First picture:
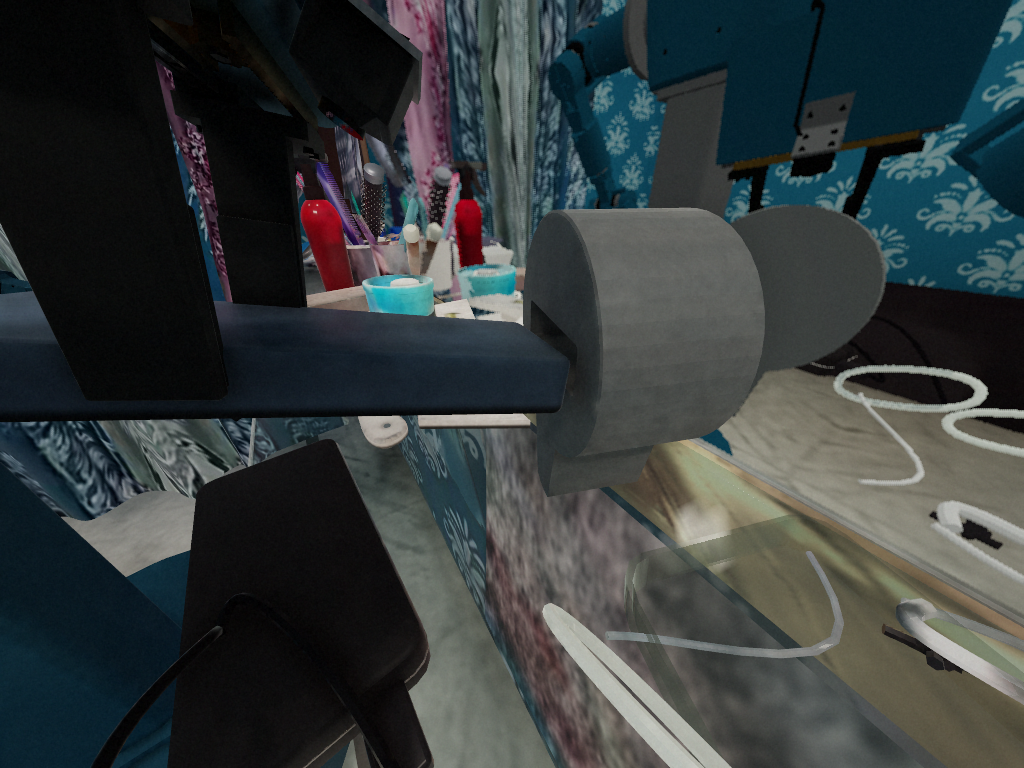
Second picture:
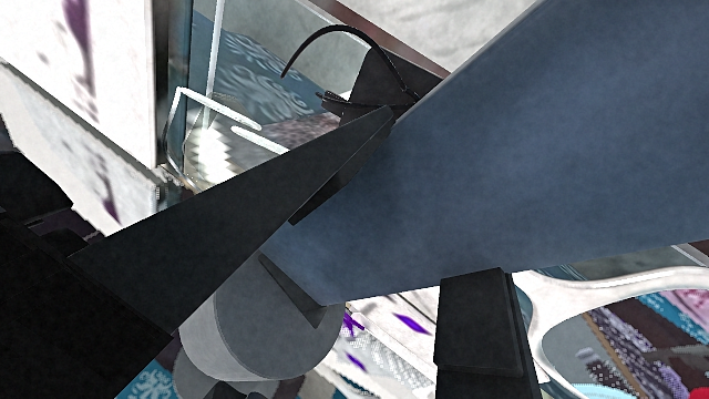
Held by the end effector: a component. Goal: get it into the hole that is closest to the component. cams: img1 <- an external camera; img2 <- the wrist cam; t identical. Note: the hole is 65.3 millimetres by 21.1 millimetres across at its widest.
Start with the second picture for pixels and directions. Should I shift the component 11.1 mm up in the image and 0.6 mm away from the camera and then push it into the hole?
No. That move goes the wrong way. Tilt the component's tail end 10 deg away from the camera, pivoting on its leading end. Turn it 7 deg clockwise, as seen from its tail end. Shift the component 11.1 mm down in the image and 0.6 mm away from the camera. Then slide it straight in.
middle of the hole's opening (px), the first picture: (548, 340)
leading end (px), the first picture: (538, 359)
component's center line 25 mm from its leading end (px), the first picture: (480, 357)
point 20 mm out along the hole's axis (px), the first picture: (505, 344)
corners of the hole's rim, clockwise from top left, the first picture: (531, 299), (577, 347), (572, 398), (530, 337)
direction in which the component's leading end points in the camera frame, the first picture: [0.96, 0.01, 0.29]
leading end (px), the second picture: (296, 266)
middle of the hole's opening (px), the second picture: (296, 283)
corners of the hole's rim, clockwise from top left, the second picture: (256, 257), (277, 240), (329, 305), (315, 330)
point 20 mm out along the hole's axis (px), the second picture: (314, 276)
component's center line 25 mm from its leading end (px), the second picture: (315, 257)
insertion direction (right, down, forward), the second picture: [-0.74, 0.45, 0.50]
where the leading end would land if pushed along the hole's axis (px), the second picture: (290, 269)
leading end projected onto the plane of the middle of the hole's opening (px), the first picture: (555, 358)
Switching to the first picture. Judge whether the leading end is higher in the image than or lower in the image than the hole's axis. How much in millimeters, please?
7.8 mm lower
